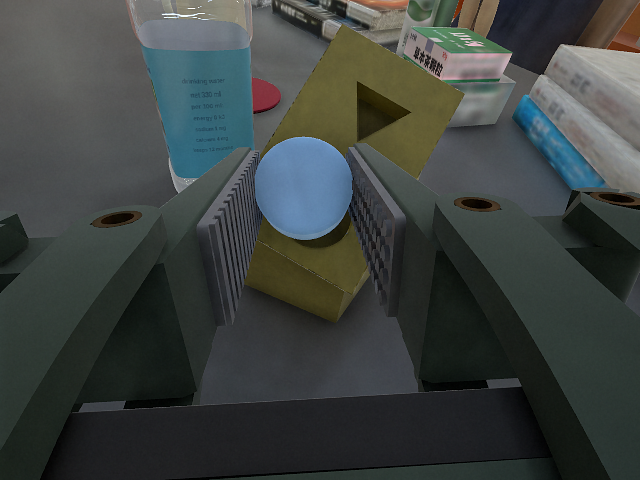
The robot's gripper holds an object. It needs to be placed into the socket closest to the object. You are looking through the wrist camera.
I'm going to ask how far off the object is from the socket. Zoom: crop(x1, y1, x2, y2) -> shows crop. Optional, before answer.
crop(220, 100, 400, 280)
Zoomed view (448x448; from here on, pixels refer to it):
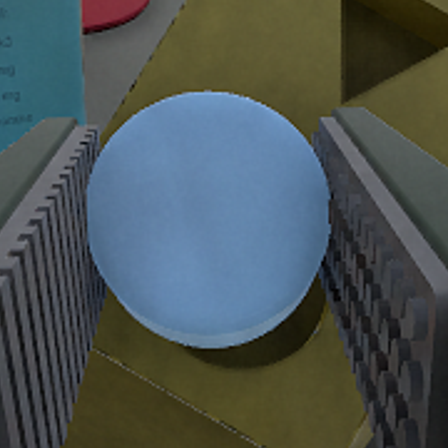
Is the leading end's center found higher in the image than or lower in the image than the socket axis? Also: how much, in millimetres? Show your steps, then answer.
Leading end at [211, 240], socket at [240, 274]
Gap along the axis ≈ 19.6 mm
Pushed straight in, it lands at [212, 266]
Its miss has a component of 7.6 px up in the image
Scale that way ≈ 5.84 px/mm
Offset = 7.6 / 5.84 = 1.3 mm
Final answer: higher, 1.3 mm
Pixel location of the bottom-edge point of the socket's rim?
[240, 369]
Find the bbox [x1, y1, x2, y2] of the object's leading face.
[103, 135, 318, 347]
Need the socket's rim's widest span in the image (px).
190 px
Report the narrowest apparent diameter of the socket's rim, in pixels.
186 px
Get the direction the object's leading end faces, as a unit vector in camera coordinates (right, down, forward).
[-0.03, 0.07, 1.00]
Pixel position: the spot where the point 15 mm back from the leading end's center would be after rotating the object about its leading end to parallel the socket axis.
[210, 214]
